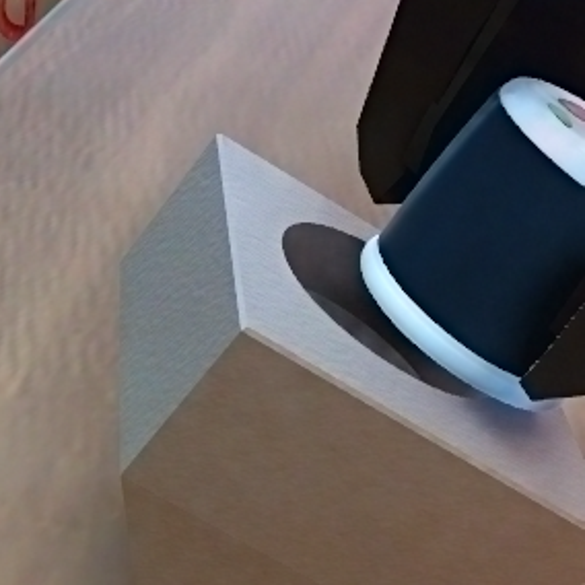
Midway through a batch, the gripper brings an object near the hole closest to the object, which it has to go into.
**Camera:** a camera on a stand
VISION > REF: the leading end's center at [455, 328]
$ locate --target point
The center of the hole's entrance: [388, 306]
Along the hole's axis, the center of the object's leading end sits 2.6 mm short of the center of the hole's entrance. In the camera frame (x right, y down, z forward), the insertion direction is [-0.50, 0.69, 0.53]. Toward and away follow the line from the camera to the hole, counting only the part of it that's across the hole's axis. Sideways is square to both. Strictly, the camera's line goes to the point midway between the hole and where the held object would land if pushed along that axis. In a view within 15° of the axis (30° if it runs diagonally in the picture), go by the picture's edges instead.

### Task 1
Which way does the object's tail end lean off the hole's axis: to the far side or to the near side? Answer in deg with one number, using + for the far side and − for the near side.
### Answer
0
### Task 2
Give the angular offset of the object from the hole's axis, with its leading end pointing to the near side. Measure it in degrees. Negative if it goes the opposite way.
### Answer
0
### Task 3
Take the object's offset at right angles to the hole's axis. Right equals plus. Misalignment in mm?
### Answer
8 mm
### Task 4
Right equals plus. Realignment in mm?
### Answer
-8 mm
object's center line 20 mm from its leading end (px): [564, 212]
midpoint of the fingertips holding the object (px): [509, 287]
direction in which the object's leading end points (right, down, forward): [-0.50, 0.69, 0.52]
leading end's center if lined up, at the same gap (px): [401, 292]
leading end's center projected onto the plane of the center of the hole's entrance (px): [442, 342]
